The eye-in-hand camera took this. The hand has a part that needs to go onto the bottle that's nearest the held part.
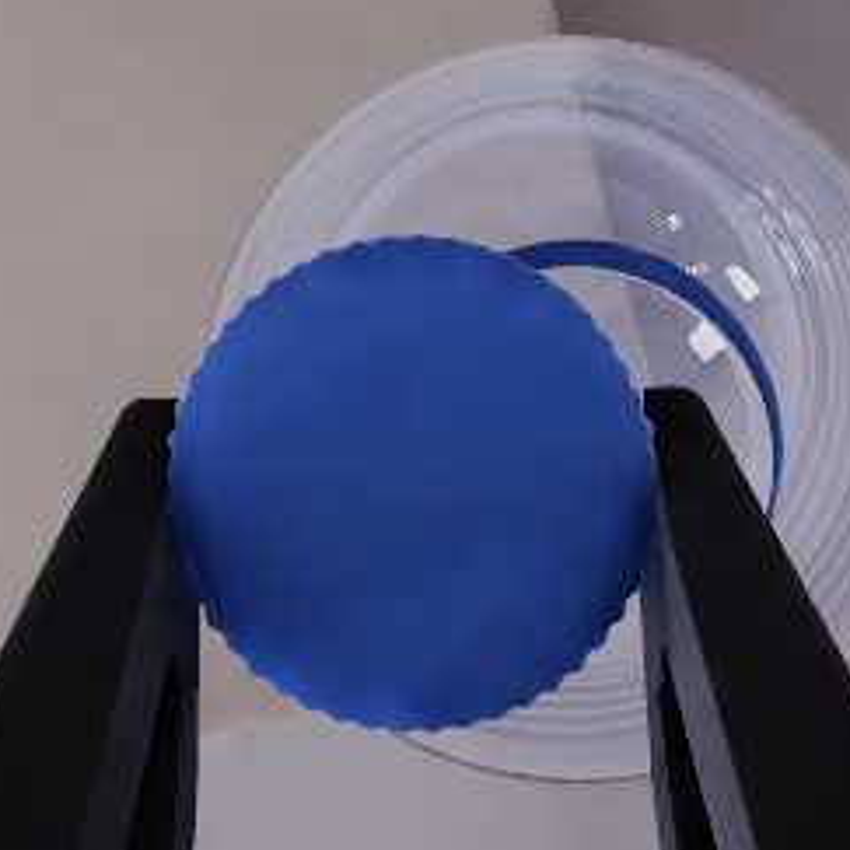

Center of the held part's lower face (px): (413, 472)
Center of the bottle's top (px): (581, 458)
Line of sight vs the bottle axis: 5°
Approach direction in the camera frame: [0.09, 0.07, 0.99]
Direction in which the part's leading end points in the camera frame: [0.06, 0.12, 0.99]
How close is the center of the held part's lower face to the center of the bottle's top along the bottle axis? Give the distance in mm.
Unclear from nearly end-on: probably 3 to 20 mm. A look from the side would help.
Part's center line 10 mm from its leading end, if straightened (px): (406, 489)
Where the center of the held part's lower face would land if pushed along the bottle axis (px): (421, 454)
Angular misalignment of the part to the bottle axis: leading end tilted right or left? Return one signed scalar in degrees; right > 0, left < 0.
-2
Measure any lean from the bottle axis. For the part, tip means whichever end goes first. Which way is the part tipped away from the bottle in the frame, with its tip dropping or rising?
dropping
